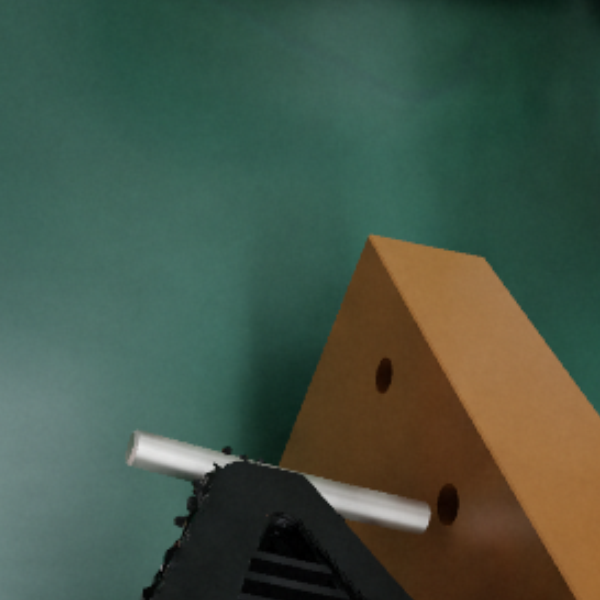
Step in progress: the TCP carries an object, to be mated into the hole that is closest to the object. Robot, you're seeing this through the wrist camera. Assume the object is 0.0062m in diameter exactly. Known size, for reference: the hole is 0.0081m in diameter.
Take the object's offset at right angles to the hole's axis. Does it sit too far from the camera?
Yes.
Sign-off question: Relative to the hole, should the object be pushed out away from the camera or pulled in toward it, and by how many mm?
In toward the camera, 2 mm
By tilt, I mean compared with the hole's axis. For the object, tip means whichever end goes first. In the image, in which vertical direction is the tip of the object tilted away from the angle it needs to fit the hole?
Down
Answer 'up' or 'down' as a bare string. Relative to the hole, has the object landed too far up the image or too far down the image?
down
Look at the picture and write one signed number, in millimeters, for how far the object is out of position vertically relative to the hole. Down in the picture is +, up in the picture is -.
+3 mm
